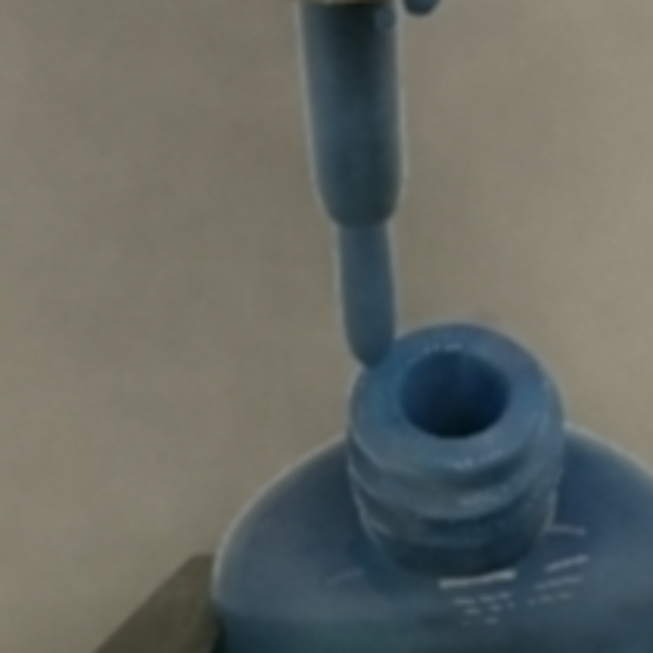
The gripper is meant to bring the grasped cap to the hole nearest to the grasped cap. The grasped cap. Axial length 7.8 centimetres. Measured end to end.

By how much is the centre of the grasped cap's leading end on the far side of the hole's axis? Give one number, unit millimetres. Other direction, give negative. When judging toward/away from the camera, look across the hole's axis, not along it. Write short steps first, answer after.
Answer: Leading end at (371,359), hole at (453,392)
Gap along the axis ≈ 1.7 mm
Pushed straight in, it lands at (372,377)
Its miss has a component of 18.3 px away from the camera
Scale that way ≈ 13.88 px/mm
Offset = 18.3 / 13.88 = 1.3 mm
Final answer: 1.3

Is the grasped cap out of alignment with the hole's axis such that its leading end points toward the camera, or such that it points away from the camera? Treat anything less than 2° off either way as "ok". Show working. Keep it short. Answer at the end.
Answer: If it were straight, the grasped cap would be seen about 38° from end-on
It's seen about 38° from end-on
Its top leans 38 - 38 = 0°
Final answer: ok

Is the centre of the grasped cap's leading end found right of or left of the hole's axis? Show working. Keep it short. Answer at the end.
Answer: Leading end at (371,359), hole at (453,392)
Gap along the axis ≈ 1.7 mm
Pushed straight in, it lands at (372,377)
Its miss has a component of 79.8 px left
Scale that way ≈ 17.46 px/mm
Offset = 79.8 / 17.46 = 4.6 mm
Final answer: Left

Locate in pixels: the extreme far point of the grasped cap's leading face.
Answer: (371,340)

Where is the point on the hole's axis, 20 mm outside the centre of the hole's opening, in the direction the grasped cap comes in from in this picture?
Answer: (448,147)

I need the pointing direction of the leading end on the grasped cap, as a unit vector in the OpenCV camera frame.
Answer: [0.01, 0.62, 0.78]

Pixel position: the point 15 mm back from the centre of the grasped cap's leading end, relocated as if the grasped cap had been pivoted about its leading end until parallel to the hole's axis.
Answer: (359,178)
